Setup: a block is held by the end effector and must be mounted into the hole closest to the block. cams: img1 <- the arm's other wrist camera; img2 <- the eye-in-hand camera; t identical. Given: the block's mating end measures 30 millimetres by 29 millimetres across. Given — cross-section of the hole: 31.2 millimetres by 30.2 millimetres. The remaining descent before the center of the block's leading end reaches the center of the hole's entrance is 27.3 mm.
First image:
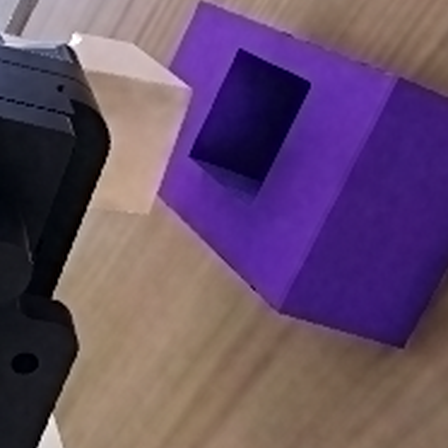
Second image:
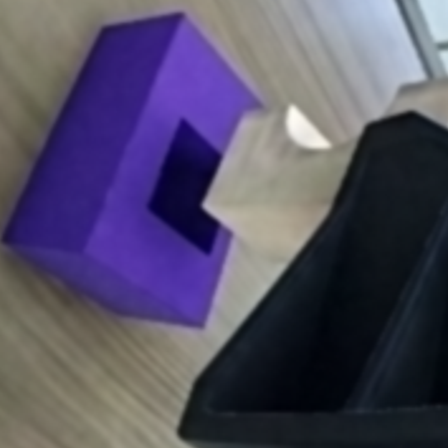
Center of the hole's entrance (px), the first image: (244, 123)
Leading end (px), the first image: (143, 125)
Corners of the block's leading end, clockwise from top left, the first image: (136, 44), (200, 90), (151, 216), (97, 155)
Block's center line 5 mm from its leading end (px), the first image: (124, 122)
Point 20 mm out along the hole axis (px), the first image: (175, 97)
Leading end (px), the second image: (256, 189)
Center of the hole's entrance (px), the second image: (195, 187)
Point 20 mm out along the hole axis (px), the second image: (253, 187)
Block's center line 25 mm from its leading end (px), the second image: (336, 186)
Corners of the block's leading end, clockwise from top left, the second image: (242, 110), (305, 173), (270, 264), (199, 206)
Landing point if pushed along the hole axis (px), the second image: (174, 189)
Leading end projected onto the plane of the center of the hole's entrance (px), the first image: (241, 160)
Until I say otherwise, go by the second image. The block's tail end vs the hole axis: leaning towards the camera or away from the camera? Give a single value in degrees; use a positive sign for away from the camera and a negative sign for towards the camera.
-8
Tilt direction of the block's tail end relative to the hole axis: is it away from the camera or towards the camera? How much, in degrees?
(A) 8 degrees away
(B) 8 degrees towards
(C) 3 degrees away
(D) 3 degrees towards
B
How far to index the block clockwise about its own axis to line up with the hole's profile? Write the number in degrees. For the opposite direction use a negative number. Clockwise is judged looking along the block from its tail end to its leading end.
-4
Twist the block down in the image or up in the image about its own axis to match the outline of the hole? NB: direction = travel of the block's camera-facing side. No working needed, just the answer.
Down
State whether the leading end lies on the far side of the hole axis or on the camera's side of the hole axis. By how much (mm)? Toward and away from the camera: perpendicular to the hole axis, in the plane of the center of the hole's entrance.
Camera's side, 9 mm
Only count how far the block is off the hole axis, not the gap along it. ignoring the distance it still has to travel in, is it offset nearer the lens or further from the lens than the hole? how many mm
nearer the lens, 9 mm
